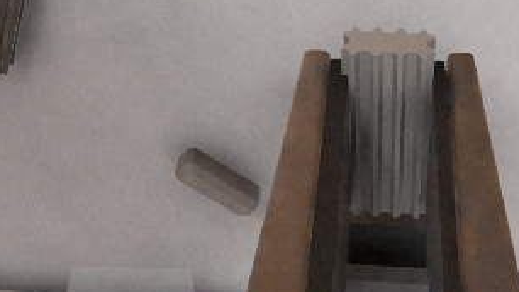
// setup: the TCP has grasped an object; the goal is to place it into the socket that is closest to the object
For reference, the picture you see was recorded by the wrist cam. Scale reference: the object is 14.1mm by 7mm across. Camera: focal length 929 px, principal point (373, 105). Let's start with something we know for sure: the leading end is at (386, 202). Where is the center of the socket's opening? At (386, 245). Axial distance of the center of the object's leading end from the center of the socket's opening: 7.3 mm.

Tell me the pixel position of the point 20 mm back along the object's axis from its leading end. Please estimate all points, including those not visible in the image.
(387, 119)
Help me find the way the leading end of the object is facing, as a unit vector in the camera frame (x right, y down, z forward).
[0.00, 0.74, 0.67]
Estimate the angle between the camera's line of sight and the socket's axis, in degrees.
44°
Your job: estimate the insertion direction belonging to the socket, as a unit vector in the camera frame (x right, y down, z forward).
[0.01, 0.79, 0.61]
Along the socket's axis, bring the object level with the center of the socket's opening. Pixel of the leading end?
(386, 231)
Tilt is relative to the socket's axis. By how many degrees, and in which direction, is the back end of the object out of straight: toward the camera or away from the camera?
4°, toward the camera
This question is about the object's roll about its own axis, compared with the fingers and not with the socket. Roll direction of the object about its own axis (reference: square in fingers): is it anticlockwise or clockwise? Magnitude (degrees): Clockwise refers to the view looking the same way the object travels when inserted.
Clockwise, 3°
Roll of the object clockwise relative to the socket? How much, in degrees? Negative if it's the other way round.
-1
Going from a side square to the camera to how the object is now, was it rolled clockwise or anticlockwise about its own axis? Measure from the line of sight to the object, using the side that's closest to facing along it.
Clockwise
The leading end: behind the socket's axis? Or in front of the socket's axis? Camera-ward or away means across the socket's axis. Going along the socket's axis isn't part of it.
Behind
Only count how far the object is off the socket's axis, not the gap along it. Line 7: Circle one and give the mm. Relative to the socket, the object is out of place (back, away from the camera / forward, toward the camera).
Back, away from the camera, 3.4 mm
